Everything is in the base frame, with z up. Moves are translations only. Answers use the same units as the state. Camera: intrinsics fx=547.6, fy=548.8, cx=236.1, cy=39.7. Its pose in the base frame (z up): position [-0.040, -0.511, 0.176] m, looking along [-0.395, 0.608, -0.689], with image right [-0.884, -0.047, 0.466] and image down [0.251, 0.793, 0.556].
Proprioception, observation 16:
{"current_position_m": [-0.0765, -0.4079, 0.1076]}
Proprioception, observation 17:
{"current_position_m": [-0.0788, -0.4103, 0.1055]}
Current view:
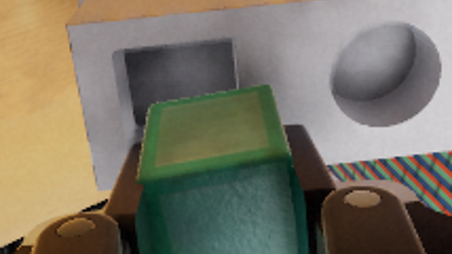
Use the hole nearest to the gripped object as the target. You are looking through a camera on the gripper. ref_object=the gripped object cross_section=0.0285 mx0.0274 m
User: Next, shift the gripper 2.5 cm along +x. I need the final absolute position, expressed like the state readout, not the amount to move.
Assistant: [-0.0538, -0.4103, 0.1055]
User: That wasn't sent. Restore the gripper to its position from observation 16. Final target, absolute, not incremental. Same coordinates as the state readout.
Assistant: [-0.0765, -0.4079, 0.1076]
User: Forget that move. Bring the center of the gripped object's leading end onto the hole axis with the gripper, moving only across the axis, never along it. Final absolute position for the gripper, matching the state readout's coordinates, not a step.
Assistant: [-0.0710, -0.4164, 0.0994]
